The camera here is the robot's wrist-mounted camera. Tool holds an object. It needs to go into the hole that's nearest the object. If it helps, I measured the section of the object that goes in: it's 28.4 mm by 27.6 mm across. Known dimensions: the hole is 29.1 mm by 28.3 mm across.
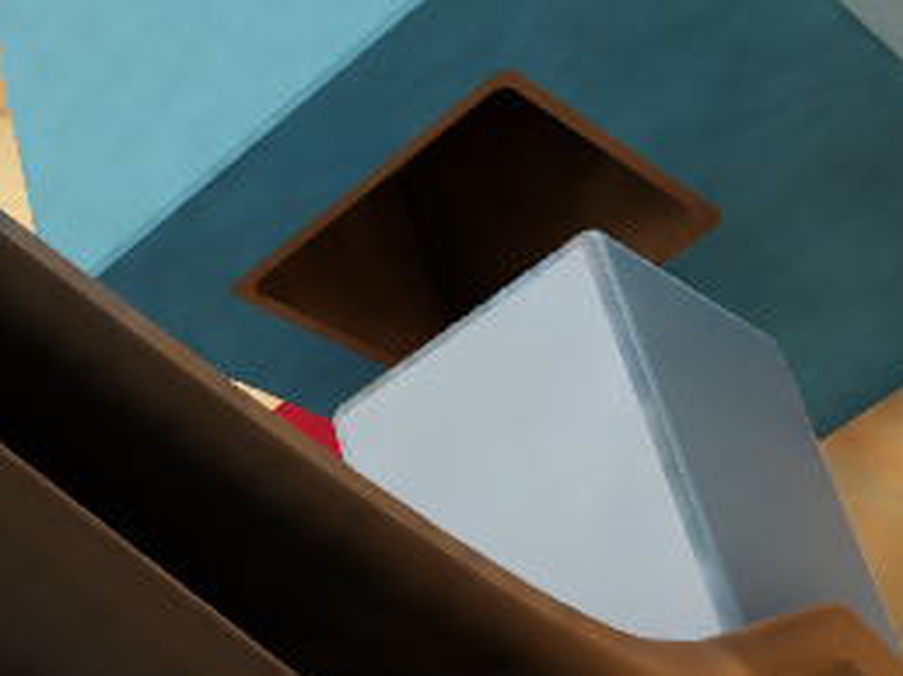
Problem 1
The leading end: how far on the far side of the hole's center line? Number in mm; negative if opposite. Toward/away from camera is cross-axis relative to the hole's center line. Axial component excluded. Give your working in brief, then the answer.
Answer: Leading end at (558, 371), hole at (485, 253)
Gap along the axis ≈ 12.5 mm
Pushed straight in, it lands at (516, 256)
Its miss has a component of 14.0 px farther from the camera
Scale that way ≈ 7.1 px/mm
Offset = 14.0 / 7.1 = 2.0 mm
So: 2.0
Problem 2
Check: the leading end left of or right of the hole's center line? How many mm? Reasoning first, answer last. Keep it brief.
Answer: Leading end at (558, 371), hole at (485, 253)
Gap along the axis ≈ 12.5 mm
Pushed straight in, it lands at (516, 256)
Its miss has a component of 28.5 px right
Scale that way ≈ 11.73 px/mm
Offset = 28.5 / 11.73 = 2.4 mm
So: 2.4 mm right
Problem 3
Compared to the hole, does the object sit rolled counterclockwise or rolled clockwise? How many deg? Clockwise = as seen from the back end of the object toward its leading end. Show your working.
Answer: Across its leading end, its midline runs from (435, 455) to (690, 281)
Matched to the hole, that would run from (436, 455) to (690, 280)
So it's rolled about 0°
So: 0°
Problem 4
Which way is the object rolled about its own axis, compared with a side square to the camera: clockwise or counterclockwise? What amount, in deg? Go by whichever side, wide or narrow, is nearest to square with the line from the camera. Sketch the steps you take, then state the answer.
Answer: Across its leading end, its midline runs from (435, 455) to (690, 281)
Square to the camera, that would run from (400, 424) to (717, 317)
So it's rolled about 28° counterclockwise
So: 28° counterclockwise
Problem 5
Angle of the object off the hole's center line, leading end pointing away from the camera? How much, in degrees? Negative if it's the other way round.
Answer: -1
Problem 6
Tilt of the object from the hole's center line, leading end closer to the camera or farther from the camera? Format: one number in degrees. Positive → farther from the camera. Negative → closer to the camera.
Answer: -1
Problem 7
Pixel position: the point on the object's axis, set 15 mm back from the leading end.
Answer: (610, 523)
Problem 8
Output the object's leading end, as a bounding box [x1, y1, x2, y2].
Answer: [323, 216, 779, 497]
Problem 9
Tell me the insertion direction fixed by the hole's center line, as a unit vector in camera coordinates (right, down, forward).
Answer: [-0.30, -0.81, 0.50]
